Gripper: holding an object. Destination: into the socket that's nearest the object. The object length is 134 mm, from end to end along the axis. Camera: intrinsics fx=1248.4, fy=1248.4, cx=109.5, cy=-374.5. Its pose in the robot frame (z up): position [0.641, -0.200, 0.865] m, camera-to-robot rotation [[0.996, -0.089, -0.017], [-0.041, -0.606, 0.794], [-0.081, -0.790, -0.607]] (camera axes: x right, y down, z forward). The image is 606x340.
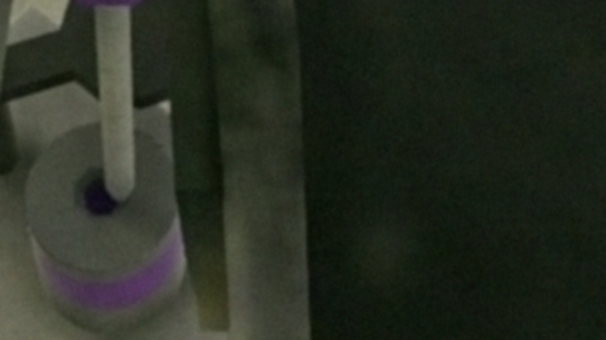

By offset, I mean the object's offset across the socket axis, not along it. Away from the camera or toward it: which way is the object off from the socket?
toward
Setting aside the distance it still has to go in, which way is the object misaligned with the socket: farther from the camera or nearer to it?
Nearer
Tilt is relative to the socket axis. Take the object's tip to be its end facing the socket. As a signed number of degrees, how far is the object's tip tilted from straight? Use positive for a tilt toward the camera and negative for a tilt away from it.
-3°
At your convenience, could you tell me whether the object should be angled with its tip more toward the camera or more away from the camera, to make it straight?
Toward
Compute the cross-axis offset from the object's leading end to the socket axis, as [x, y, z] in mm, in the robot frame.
[-3.5, 1.9, 0.0]
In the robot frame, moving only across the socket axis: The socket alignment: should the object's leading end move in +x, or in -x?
-x
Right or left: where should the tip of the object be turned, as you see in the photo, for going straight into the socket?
right
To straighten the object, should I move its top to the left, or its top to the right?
Top to the left
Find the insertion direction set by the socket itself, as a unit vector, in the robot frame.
[0.00, 0.00, -1.00]
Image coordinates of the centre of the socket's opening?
(101, 192)
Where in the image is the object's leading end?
(120, 194)
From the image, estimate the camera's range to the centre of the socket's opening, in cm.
24.6 cm
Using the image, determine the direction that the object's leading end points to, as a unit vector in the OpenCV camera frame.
[0.03, 0.77, 0.64]
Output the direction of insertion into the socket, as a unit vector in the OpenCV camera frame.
[0.08, 0.79, 0.61]
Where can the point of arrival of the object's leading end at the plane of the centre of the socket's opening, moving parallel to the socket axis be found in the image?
(121, 201)
